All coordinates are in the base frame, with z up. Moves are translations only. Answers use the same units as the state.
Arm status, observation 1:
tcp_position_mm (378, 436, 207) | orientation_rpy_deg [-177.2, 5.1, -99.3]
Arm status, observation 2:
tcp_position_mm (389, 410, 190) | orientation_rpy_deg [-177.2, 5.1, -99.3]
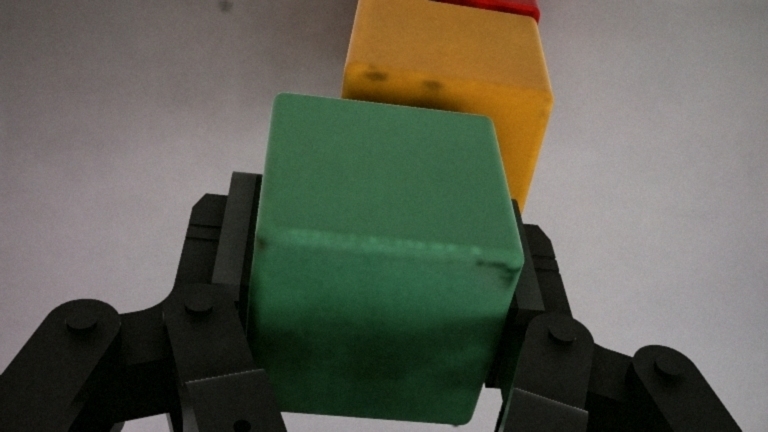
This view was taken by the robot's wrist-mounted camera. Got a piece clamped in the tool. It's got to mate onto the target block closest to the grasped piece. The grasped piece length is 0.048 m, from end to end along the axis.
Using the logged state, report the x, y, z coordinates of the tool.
(389, 410, 190)
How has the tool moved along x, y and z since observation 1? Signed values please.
(11, -26, -17)
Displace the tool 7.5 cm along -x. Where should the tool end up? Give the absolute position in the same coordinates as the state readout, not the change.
(314, 410, 190)
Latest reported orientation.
[-177.2, 5.1, -99.3]
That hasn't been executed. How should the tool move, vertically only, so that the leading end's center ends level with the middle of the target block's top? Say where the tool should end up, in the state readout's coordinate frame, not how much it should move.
(389, 410, 183)
